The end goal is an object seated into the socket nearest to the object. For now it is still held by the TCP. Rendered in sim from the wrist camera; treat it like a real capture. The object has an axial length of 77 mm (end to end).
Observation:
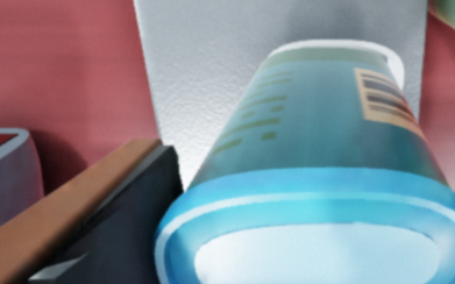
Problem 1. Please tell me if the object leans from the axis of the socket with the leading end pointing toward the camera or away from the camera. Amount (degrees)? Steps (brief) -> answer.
If it were straight, the object would be seen about 17° from end-on
It's seen about 17° from end-on
Its tail end leans 17 - 17 = 0°
=> 0 deg
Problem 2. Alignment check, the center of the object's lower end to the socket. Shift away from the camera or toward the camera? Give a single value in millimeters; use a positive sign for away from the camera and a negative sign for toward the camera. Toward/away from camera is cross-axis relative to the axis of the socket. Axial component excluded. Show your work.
Leading end at [325, 83], socket at [334, 78]
Gap along the axis ≈ 16.7 mm
Pushed straight in, it lands at [326, 68]
Its miss has a component of 10.3 px toward the camera
Scale that way ≈ 2.94 px/mm
Offset = 10.3 / 2.94 = 3.5 mm
=> +3.5
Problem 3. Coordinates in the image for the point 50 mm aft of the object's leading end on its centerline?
[322, 163]
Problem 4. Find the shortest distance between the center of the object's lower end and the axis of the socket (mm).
4.5 mm
